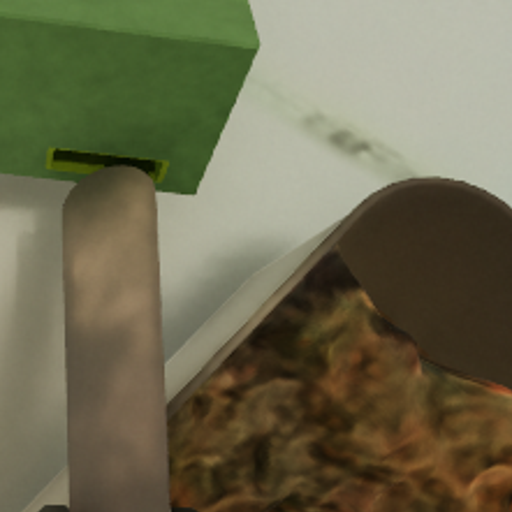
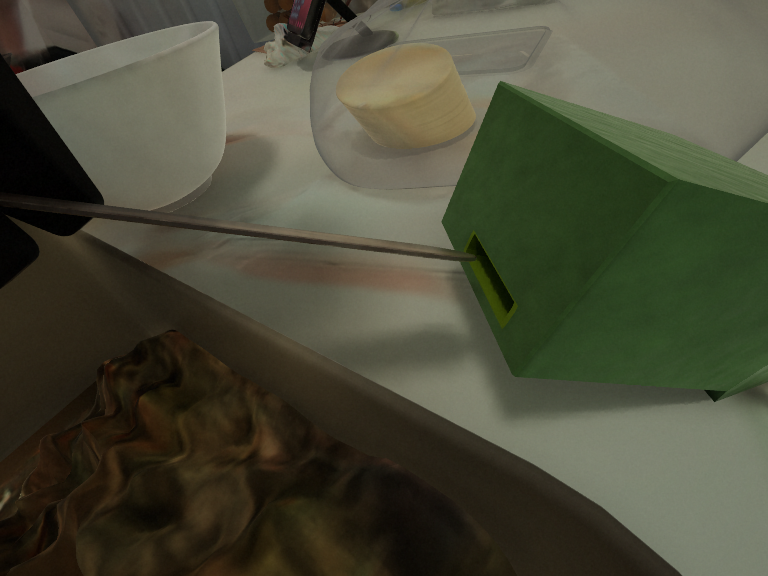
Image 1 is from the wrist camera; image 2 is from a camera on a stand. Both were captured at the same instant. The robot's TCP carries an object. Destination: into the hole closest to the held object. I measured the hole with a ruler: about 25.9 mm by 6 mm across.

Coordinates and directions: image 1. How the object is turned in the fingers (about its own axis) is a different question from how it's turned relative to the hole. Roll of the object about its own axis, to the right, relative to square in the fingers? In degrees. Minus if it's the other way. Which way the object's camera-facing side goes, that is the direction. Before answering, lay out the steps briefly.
Across its leading end, its midline runs from [84, 174] to [129, 162]
Square in the fingers, that would run from [82, 168] to [130, 168]
So it's rolled about 20° to the left
Final answer: -20
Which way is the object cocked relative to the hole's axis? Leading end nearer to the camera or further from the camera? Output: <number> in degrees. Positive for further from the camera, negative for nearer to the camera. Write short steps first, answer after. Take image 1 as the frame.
If it were straight, the object would be seen about 42° from end-on
It's seen about 44° from end-on
Its back end leans 44 - 42 = 2° further from the camera, so its leading end points nearer to the camera
Final answer: -2
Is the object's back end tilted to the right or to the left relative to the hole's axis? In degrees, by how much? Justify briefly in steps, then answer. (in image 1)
Leading end at [106, 168]
50 mm back along its center line: [113, 361]
If it were straight, that would be at [110, 356]
The difference has a component of 2.4 px to the right
At about 5.55 px/mm, that's 2.4 / 5.55 = 0.4 mm
Its back end leans asin(0.4 / 50) = 0° that way
Final answer: 0°
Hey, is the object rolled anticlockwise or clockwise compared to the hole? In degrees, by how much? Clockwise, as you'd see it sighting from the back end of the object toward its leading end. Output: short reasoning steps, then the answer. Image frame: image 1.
Across its leading end, its midline runs from [84, 174] to [129, 162]
Matched to the hole, that would run from [83, 166] to [129, 171]
So it's rolled about 28° anticlockwise
Final answer: 28° anticlockwise
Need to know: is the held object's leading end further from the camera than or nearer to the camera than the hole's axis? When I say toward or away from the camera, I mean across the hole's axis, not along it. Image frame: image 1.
nearer
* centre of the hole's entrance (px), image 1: [106, 165]
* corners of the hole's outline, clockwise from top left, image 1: [53, 148], [164, 161], [157, 181], [50, 168]
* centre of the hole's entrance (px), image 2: [486, 274]
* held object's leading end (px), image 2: [470, 256]
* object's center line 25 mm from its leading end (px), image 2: [360, 242]
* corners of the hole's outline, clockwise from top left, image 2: [474, 233], [514, 303], [500, 324], [465, 252]
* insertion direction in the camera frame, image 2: [0.96, 0.12, 0.25]
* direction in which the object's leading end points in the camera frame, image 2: [0.97, 0.09, 0.24]
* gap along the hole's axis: 5.4 mm
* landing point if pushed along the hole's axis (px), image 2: [492, 259]
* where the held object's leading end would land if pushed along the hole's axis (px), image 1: [106, 152]
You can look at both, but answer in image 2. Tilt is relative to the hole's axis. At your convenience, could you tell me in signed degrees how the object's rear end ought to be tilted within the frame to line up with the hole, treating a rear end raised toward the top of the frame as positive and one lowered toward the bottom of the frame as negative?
+2°
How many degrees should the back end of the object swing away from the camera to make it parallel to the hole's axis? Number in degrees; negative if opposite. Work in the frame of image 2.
0
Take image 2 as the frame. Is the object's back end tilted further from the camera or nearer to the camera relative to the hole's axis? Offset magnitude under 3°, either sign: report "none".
none
